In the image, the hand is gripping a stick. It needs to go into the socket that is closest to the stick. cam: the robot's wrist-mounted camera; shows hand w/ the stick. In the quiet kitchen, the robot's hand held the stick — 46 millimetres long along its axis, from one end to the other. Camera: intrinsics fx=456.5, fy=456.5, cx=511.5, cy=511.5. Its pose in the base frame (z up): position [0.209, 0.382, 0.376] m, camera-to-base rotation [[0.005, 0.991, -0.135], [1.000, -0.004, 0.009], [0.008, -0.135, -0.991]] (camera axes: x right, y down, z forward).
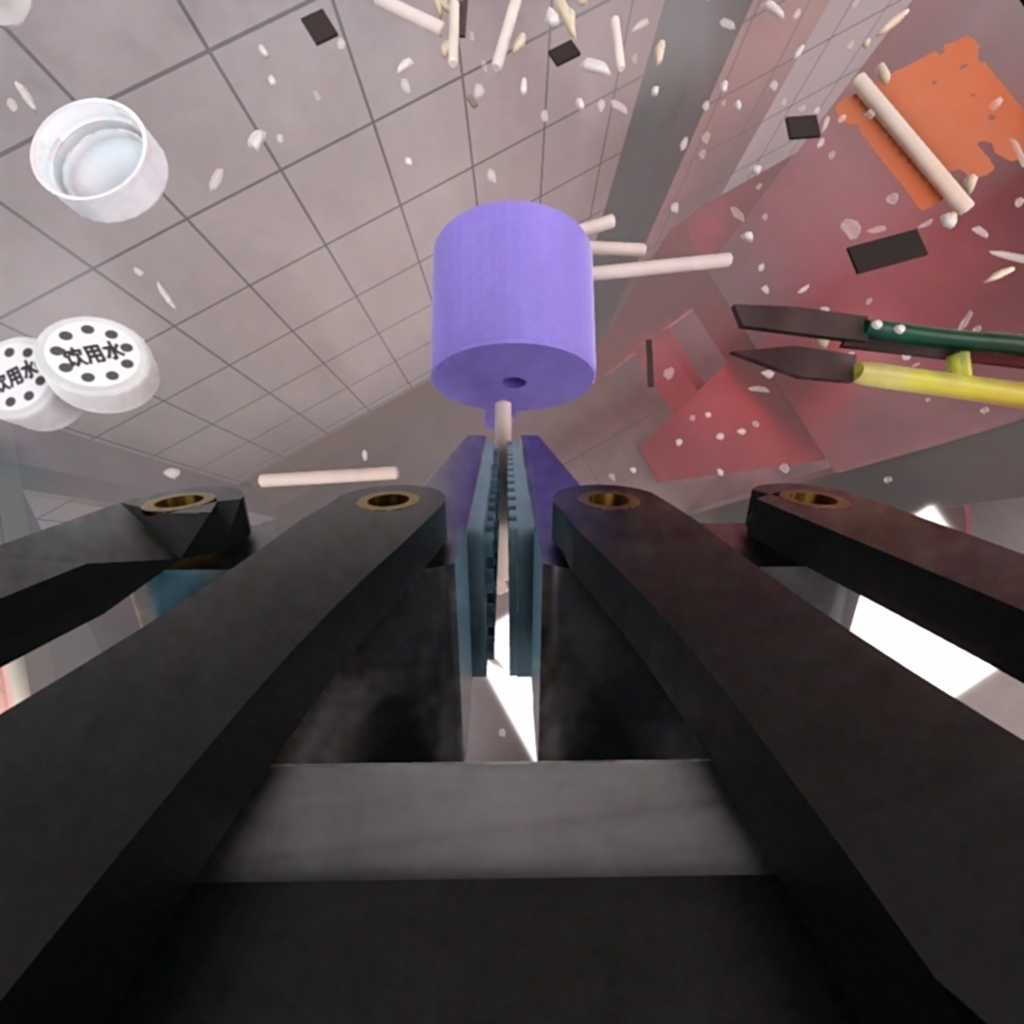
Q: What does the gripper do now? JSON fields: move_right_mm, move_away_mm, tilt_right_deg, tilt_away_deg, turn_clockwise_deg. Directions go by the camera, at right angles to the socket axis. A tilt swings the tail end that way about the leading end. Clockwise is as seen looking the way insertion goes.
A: {"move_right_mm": 2.6, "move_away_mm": 0.0, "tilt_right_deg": 0, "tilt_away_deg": -5, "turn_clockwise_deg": 0}
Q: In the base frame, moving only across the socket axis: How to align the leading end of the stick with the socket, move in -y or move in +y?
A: +y
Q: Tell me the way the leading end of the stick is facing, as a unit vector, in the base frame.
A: [-1.00, 0.00, 0.10]
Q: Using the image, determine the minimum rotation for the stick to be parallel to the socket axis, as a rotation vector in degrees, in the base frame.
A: [0, -5, 0]
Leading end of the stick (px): (503, 401)
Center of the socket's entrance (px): (513, 382)
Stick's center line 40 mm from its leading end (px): (503, 556)
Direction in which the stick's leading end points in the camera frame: [-0.01, -1.00, 0.04]
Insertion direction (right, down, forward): [-0.01, -0.99, 0.13]
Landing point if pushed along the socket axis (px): (503, 382)
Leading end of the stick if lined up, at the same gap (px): (513, 401)
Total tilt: 5°
